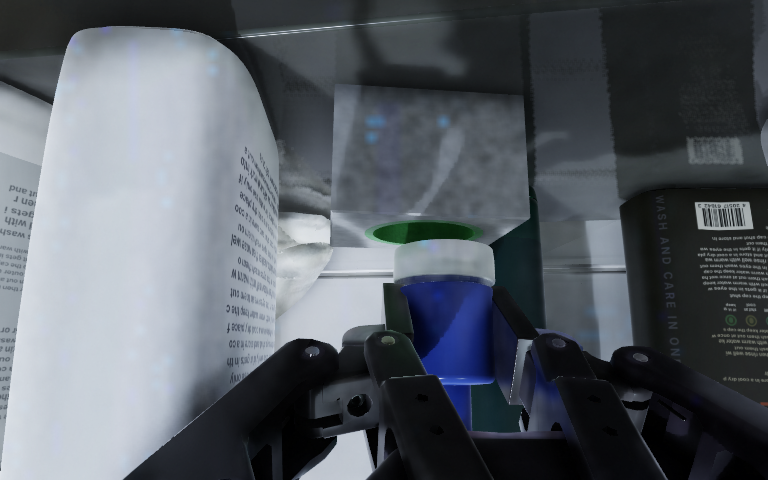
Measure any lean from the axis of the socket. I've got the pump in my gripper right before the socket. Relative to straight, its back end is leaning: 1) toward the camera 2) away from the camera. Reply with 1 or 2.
1
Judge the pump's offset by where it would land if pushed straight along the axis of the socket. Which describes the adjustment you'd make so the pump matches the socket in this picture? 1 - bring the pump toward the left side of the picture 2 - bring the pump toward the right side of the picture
1
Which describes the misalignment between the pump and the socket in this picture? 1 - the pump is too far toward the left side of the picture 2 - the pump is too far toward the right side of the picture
2
